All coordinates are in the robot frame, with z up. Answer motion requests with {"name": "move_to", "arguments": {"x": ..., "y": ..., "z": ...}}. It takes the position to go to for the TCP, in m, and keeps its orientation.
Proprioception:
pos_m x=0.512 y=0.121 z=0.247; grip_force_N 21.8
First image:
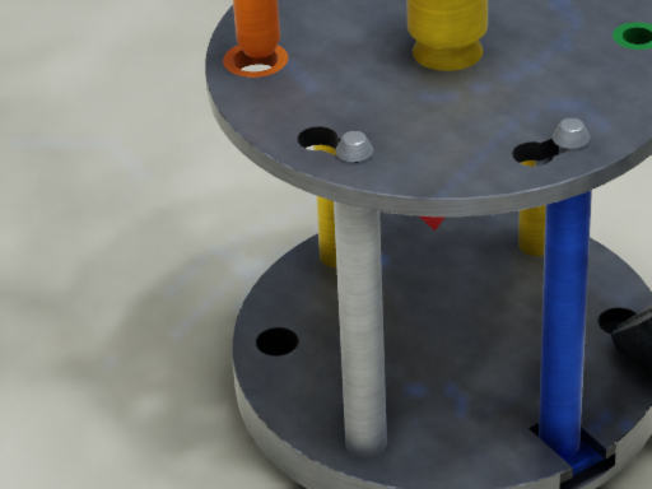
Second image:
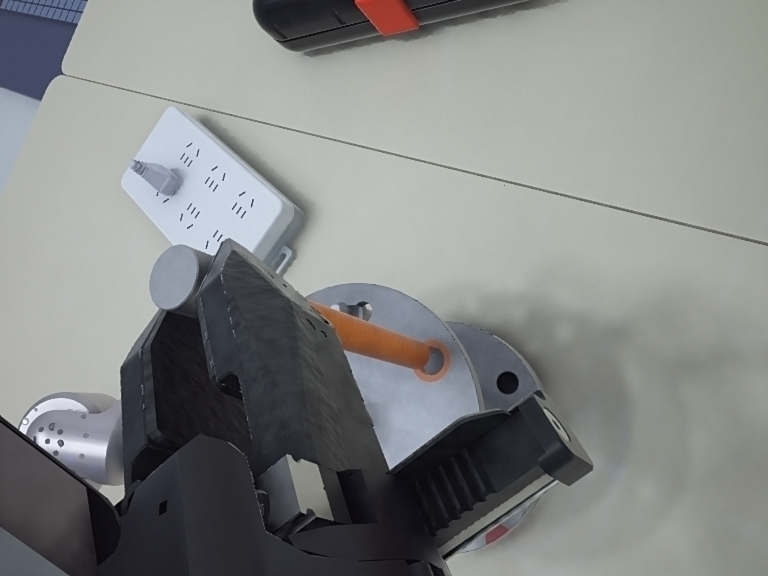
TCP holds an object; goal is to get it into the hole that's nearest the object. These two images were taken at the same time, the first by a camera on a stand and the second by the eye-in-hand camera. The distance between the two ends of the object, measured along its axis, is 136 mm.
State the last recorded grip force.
21.8 N
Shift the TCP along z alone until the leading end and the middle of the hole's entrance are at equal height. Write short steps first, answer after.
Now at x=0.512 y=0.121 z=0.247
Move by x=0.000 y=0.000 z=-0.005
x: 0.512 + 0.000 = 0.512
y: 0.121 + 0.000 = 0.121
z: 0.247 - 0.005 = 0.242
So: {"name": "move_to", "arguments": {"x": 0.512, "y": 0.121, "z": 0.242}}
